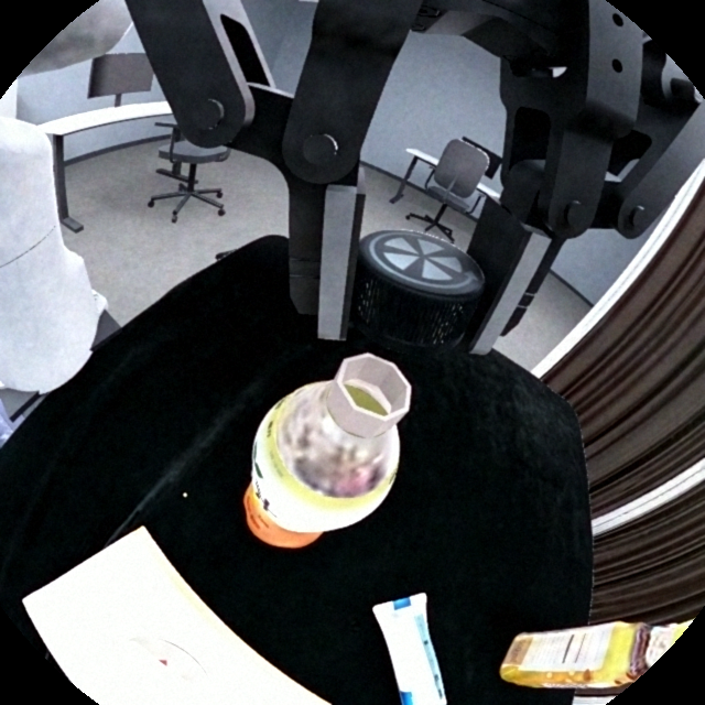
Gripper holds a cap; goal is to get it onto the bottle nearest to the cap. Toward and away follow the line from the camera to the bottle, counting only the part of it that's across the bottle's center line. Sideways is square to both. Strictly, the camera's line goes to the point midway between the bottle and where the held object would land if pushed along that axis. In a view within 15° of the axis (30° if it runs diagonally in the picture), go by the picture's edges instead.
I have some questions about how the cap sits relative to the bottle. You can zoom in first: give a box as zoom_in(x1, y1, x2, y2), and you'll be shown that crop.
zoom_in(200, 180, 480, 460)
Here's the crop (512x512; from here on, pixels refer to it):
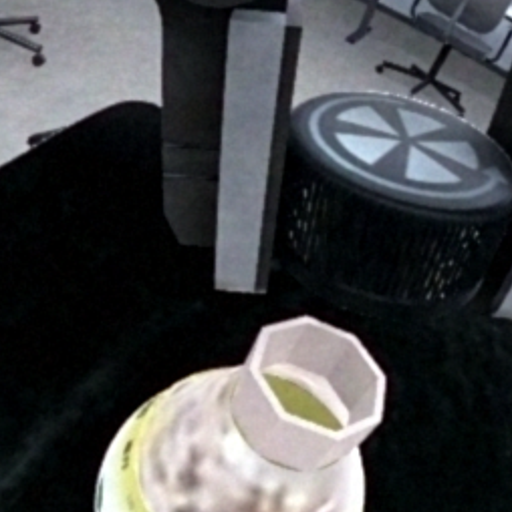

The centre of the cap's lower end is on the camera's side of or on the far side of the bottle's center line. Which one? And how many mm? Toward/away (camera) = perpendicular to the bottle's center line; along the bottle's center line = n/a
1.9 mm to the far side

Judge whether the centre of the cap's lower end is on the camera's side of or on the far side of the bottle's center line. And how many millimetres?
1.9 mm to the far side

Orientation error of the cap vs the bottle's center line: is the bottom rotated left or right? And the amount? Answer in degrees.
11° right

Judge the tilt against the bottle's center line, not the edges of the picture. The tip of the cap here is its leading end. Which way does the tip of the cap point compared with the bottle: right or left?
Right

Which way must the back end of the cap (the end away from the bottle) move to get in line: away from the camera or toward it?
Away from the camera

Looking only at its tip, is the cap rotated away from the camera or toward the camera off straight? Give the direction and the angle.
Away from the camera, 6°
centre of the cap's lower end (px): (377, 238)
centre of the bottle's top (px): (321, 373)
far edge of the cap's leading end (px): (408, 189)
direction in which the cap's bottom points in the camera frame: [-0.13, 0.67, 0.73]
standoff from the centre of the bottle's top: 27.5 mm
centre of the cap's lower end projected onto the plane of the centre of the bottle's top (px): (305, 353)
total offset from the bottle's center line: 4.6 mm
